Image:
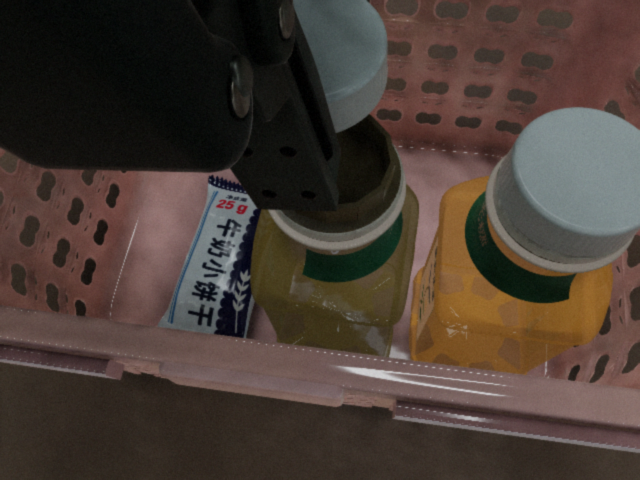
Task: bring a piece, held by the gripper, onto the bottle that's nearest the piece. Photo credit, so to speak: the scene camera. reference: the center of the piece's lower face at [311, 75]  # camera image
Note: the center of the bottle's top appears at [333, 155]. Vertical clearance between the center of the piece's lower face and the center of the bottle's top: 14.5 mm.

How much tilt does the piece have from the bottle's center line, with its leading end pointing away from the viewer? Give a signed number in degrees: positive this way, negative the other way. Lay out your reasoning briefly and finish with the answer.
If it were straight, the piece would be seen about 40° from end-on
It's seen about 41° from end-on
Its rear end leans 41 - 40 = 1° away from the viewer, so its leading end points toward the viewer
Final answer: -1
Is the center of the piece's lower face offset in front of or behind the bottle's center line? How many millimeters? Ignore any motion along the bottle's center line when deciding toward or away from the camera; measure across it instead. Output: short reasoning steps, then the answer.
Leading end at [311, 75], bottle at [333, 155]
Gap along the axis ≈ 14.5 mm
Pushed straight on, it lands at [313, 109]
Its miss has a component of 46.6 px away from the viewer
Scale that way ≈ 3.05 px/mm
Offset = 46.6 / 3.05 = 15.3 mm
Final answer: 15.3 mm behind
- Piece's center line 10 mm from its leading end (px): [308, 46]
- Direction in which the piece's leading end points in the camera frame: [0.06, 0.42, 0.91]
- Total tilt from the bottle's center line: 1°
